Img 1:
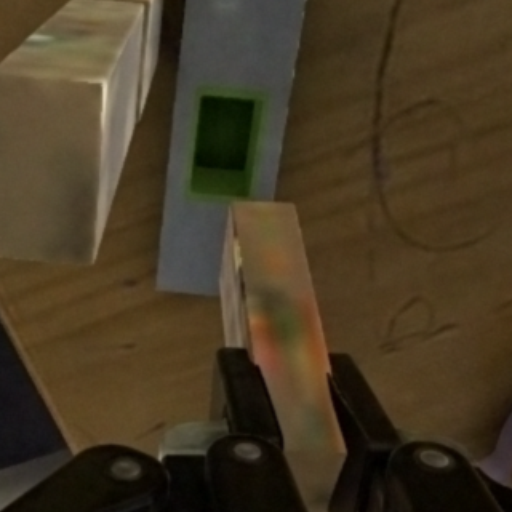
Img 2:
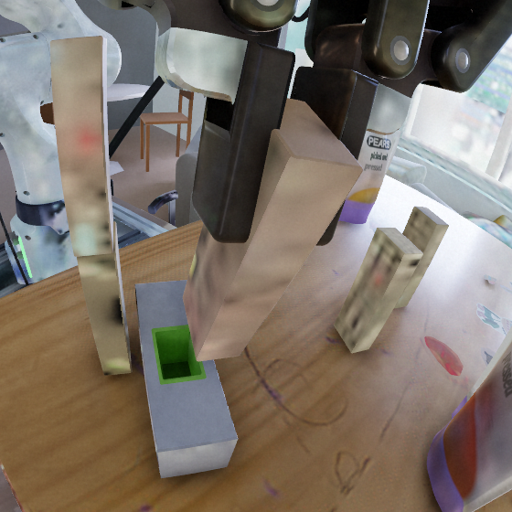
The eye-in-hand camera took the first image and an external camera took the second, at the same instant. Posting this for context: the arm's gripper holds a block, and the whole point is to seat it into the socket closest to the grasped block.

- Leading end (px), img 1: (255, 243)
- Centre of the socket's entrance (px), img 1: (225, 147)
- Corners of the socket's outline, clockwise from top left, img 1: (200, 94), (263, 100), (248, 197), (189, 192)
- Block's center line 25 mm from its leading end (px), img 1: (264, 312)
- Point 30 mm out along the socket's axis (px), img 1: (228, 181)
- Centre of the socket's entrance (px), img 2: (177, 352)
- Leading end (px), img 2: (209, 325)
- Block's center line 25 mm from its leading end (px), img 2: (228, 283)
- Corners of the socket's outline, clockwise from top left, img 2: (154, 331), (189, 328), (202, 374), (162, 379)
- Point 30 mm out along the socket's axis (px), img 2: (178, 301)
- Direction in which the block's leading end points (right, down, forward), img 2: [-0.22, 0.54, 0.81]
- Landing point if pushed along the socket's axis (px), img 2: (203, 377)
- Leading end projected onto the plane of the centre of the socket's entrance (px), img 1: (248, 202)
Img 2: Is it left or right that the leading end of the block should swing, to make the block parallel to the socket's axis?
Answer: Right
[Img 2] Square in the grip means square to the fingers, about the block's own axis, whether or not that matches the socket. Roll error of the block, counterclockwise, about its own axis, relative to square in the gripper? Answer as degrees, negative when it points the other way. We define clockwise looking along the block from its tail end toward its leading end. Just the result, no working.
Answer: 2
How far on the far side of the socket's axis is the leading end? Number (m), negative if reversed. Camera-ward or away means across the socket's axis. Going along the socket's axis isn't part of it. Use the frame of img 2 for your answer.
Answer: -0.0120
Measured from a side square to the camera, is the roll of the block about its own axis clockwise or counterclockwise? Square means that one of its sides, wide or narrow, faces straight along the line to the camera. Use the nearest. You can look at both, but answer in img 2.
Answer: Counterclockwise
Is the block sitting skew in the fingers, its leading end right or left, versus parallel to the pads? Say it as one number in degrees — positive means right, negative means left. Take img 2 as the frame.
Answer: 1
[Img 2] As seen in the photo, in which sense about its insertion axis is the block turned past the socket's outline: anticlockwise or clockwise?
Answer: anticlockwise
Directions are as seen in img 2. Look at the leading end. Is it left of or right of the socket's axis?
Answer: Right
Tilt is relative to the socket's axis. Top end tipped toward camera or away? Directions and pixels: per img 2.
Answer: toward
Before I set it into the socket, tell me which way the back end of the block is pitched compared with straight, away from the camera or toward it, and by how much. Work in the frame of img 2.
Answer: Toward the camera by 14°
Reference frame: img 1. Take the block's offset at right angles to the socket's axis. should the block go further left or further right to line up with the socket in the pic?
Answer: further left
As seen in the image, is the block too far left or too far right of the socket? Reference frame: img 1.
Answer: Too far right
